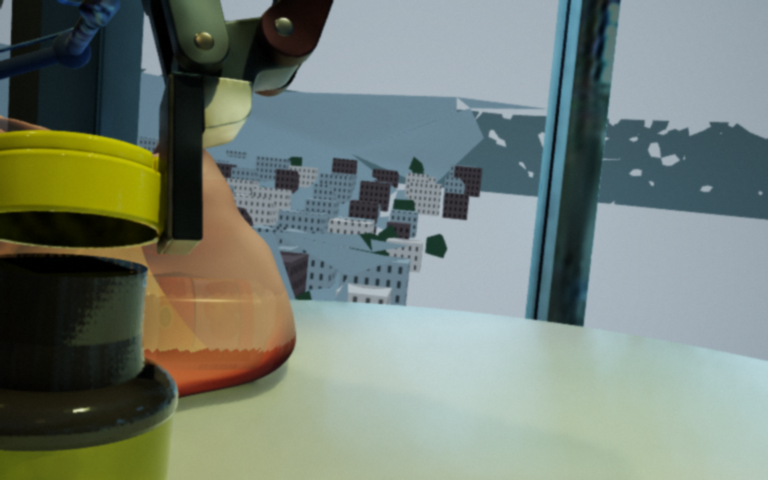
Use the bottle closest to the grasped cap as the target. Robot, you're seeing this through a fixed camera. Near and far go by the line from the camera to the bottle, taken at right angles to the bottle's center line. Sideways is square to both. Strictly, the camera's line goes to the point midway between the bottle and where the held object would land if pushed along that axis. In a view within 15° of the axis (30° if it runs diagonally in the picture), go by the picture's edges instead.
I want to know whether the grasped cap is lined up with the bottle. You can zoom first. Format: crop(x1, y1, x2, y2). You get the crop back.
crop(0, 90, 250, 340)
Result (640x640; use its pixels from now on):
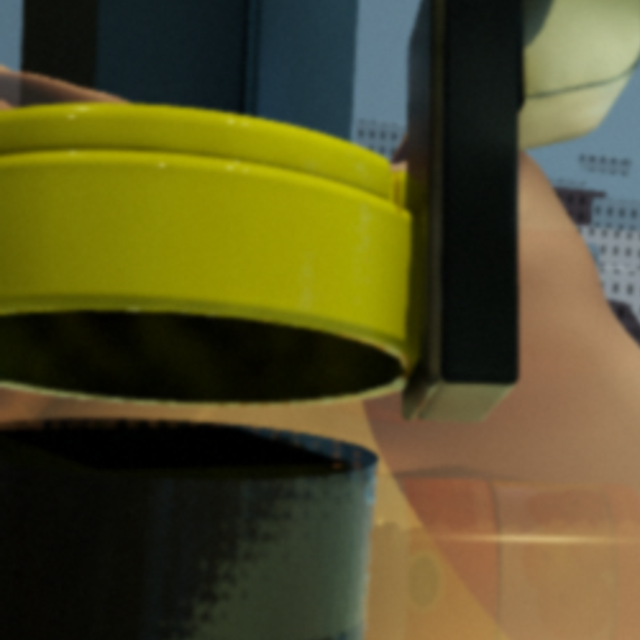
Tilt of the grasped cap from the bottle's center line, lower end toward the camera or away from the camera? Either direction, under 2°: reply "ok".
Toward
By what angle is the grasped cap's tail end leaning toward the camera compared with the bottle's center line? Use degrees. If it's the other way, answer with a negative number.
-18
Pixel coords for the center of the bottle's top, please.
(171, 444)
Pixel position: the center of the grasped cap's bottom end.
(176, 362)
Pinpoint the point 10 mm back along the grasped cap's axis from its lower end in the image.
(183, 247)
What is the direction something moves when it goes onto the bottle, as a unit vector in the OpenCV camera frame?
[-0.10, 0.99, 0.09]
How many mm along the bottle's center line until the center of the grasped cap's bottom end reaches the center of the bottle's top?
7 mm
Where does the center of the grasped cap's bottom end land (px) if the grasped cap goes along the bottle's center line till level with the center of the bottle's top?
(171, 442)
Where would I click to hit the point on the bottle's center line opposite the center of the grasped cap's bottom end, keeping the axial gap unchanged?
(176, 363)
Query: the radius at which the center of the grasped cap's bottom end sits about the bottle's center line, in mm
1
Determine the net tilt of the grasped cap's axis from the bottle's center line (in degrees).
18
